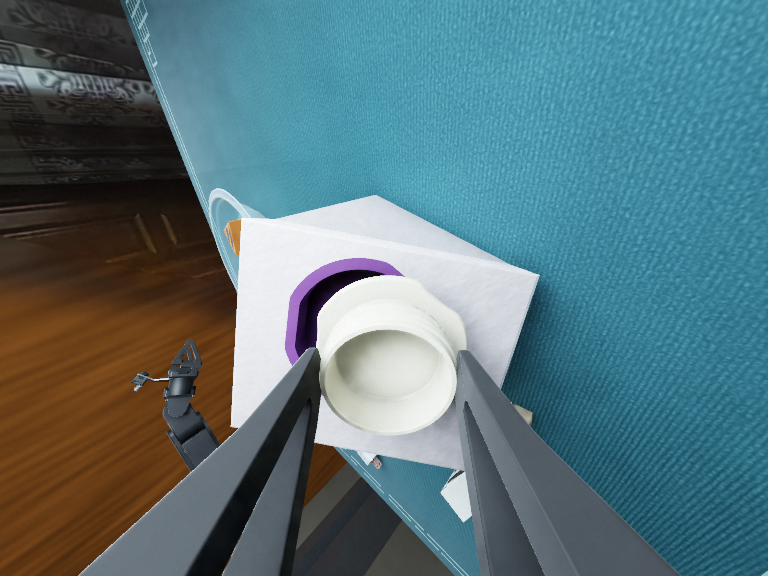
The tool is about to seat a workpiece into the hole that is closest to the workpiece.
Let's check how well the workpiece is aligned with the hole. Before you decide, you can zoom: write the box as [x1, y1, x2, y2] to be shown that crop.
[200, 216, 560, 576]
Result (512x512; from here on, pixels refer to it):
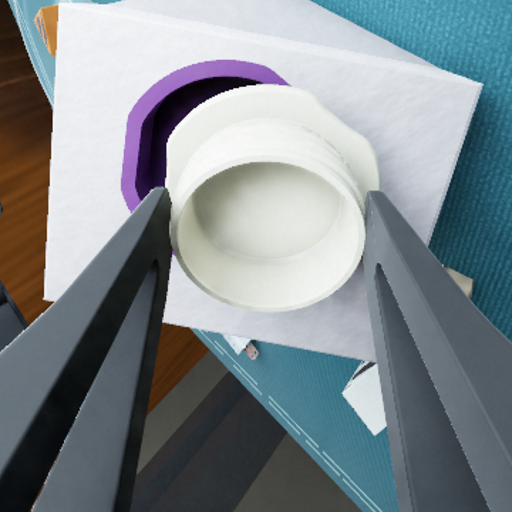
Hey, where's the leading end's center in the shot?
[268, 187]
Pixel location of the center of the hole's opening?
[229, 173]
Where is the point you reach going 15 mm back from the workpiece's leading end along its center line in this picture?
[267, 220]
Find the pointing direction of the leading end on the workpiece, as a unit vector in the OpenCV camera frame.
[0.03, -0.35, 0.94]
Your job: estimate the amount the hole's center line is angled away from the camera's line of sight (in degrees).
25.5
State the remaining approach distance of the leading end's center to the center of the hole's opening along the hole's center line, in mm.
16 mm
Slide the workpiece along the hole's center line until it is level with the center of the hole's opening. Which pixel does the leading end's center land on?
[269, 165]
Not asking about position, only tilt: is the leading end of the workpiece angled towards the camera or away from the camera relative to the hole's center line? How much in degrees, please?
6.7° towards
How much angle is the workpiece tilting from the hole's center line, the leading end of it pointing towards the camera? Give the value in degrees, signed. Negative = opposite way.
6.7
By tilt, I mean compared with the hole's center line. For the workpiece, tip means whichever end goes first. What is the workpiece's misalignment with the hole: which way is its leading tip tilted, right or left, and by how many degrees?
Left, 2.0 degrees
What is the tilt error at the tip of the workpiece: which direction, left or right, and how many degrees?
Left, 2.0°
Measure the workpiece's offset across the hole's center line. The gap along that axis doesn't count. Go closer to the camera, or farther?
Farther.
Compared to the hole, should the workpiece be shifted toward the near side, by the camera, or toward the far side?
Toward the far side, 5 mm.
